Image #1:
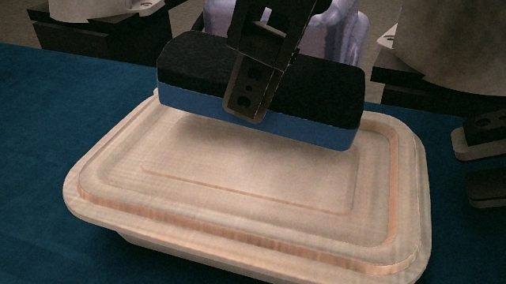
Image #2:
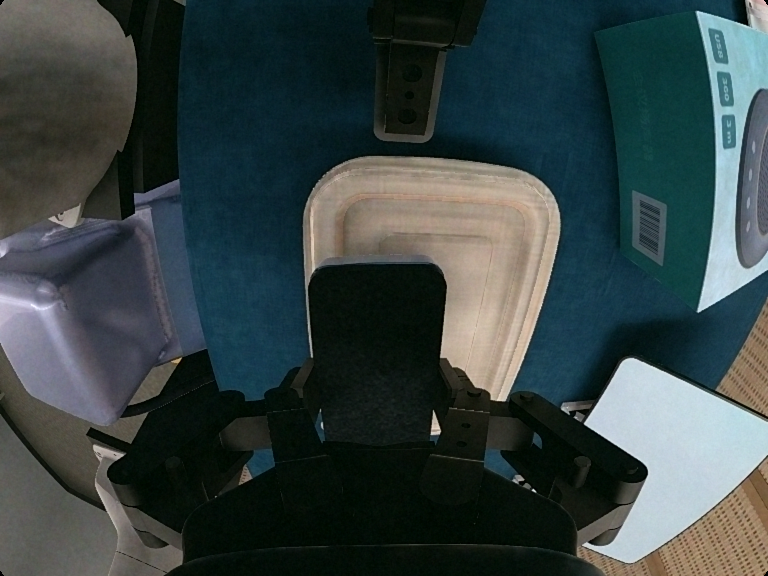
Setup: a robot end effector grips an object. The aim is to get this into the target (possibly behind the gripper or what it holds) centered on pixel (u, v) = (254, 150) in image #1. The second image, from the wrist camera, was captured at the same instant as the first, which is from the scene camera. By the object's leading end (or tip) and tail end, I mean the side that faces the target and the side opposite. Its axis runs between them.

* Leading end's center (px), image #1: (256, 102)
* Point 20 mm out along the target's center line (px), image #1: (253, 120)
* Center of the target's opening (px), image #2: (426, 337)
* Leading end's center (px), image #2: (376, 364)
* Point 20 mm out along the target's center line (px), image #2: (432, 362)
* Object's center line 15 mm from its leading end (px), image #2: (376, 382)
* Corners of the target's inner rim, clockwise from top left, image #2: (334, 190), (540, 205), (478, 422), (342, 424)
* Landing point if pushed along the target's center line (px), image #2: (376, 347)
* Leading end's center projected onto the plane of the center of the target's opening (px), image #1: (256, 122)
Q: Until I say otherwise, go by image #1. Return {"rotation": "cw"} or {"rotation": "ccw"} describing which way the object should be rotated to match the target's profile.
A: {"rotation": "cw"}
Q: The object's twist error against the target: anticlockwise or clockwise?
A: The twist error is anticlockwise.
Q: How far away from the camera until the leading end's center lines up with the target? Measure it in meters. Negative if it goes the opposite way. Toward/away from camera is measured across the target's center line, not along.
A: -0.028
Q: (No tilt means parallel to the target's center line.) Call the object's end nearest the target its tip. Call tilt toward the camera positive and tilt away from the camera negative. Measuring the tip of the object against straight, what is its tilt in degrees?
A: -2.0°
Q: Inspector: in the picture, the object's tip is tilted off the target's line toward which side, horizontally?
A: Left
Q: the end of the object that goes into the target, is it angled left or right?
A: left
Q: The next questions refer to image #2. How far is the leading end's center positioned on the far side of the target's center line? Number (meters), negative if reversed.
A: +0.003
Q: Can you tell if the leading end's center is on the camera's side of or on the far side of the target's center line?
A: Far side
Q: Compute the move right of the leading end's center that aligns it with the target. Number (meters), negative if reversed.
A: +0.027
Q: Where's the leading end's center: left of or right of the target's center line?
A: Left
